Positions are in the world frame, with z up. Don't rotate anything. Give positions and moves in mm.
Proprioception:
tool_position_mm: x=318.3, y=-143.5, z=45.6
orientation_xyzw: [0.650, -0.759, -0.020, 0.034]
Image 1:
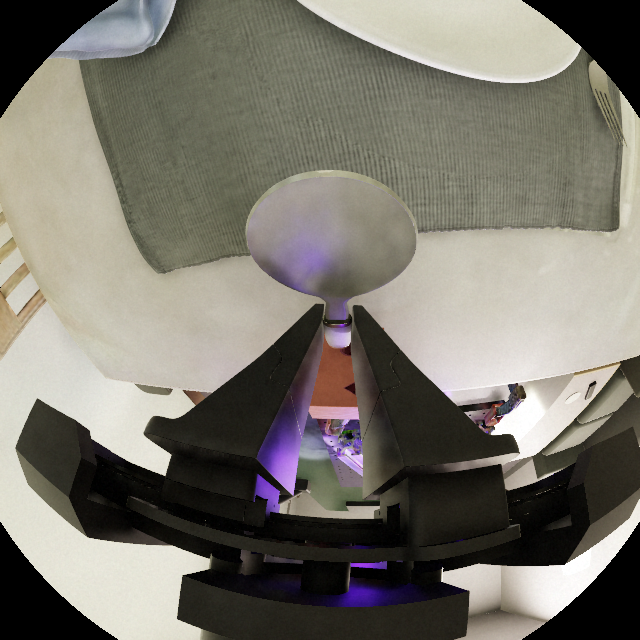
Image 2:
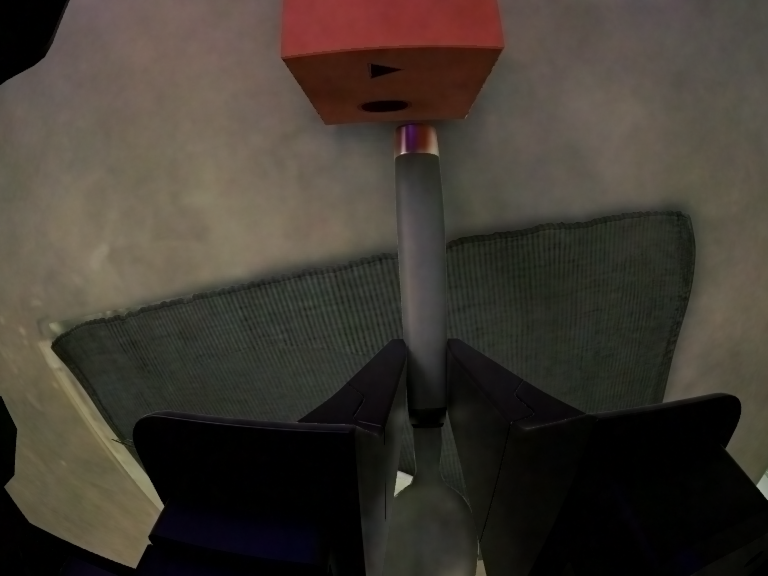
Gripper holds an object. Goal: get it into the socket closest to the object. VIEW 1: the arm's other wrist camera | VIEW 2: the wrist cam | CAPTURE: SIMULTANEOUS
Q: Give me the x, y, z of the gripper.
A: x=318.3, y=-143.5, z=45.6
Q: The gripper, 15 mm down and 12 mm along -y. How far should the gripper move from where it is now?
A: x=0.0, y=-12.0, z=-15.0
